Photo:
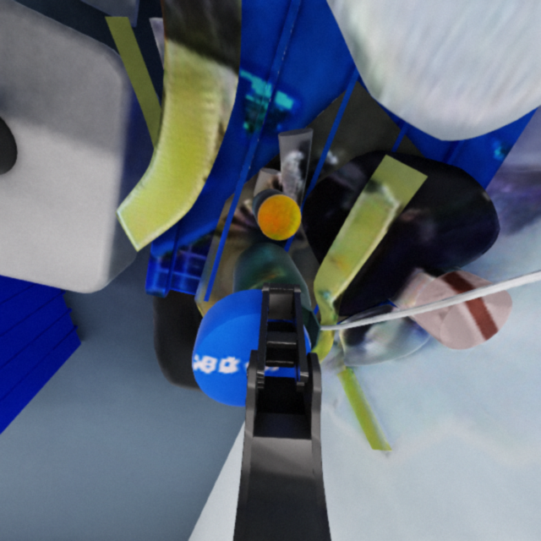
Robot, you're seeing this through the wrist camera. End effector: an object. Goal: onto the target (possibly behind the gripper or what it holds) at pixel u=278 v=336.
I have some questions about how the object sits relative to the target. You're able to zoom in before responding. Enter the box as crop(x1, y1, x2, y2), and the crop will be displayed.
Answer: crop(160, 210, 430, 480)
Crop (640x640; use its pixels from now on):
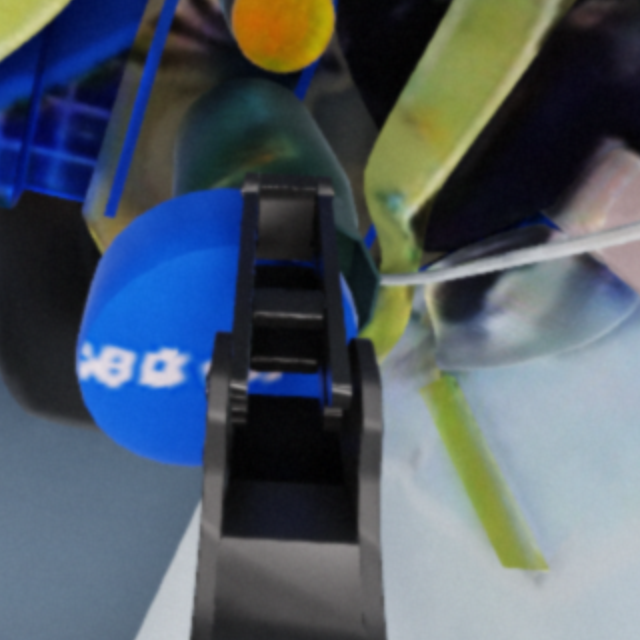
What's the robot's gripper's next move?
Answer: Tilt the object's tail end 3.0° to the left, pivoting on its leading end. Shift the object 19.7 mm to the right and 13.2 mm further from the camera. Then guide it straight on.
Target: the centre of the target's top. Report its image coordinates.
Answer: [281, 301]
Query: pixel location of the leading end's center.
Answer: [217, 298]
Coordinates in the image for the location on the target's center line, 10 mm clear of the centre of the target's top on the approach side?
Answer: [286, 322]
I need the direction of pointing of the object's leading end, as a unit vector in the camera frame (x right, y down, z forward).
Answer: [-0.18, -0.37, 0.91]
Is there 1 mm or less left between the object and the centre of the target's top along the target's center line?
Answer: No
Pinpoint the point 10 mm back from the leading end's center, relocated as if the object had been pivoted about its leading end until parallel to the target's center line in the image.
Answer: [219, 321]
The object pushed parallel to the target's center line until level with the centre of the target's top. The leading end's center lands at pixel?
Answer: [215, 280]
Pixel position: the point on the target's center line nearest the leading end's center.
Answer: [286, 319]
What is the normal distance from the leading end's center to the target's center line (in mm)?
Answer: 23.7
